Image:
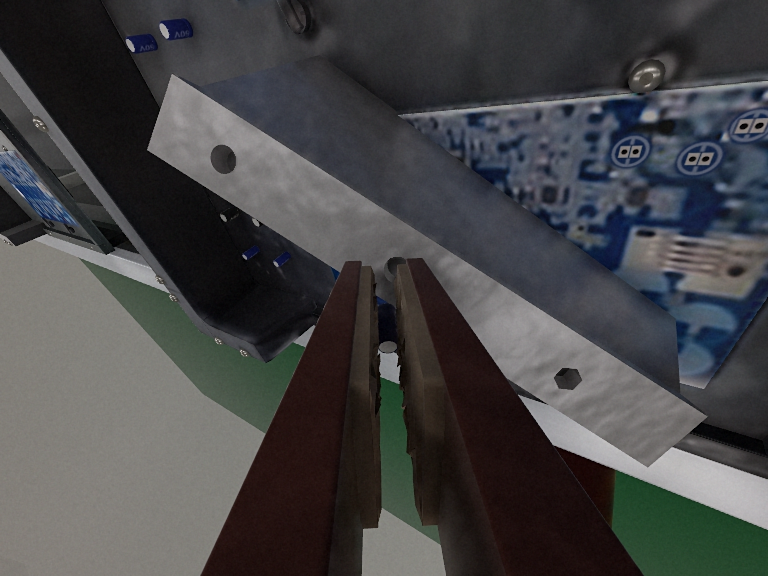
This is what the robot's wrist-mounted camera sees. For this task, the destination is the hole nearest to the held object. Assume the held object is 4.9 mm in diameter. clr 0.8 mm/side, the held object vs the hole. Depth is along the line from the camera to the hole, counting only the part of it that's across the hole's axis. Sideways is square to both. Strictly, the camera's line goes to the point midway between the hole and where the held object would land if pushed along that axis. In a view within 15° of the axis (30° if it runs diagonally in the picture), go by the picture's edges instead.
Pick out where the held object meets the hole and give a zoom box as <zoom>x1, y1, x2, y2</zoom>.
<zoom>320, 240, 480, 400</zoom>
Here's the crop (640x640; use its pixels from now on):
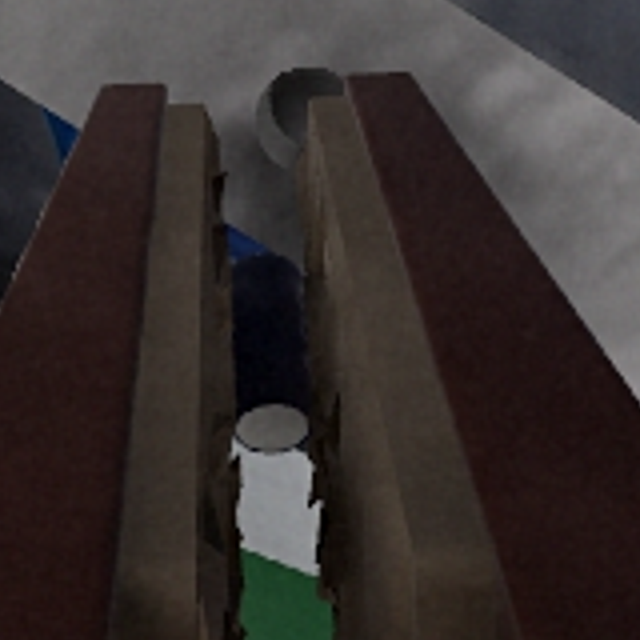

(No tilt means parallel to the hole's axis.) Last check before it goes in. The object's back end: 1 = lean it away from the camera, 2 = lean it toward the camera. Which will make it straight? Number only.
2

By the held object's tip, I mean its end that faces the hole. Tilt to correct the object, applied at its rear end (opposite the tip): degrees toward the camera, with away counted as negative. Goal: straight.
21°

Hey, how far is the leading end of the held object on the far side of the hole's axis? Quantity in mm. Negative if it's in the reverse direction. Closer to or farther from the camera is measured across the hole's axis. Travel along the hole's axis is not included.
8.1

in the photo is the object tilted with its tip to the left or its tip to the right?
left

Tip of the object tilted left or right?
Left
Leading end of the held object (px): (263,277)
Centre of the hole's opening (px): (309,121)
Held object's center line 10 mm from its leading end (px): (271,414)
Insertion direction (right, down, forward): [0.14, -0.26, 0.96]
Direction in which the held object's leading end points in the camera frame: [-0.04, -0.65, 0.75]

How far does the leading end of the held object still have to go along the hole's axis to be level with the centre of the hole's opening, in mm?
Can't tell exactly from nearly end-on: probably 3 to 14 mm. A side view would help.
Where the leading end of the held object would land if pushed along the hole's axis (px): (276,247)
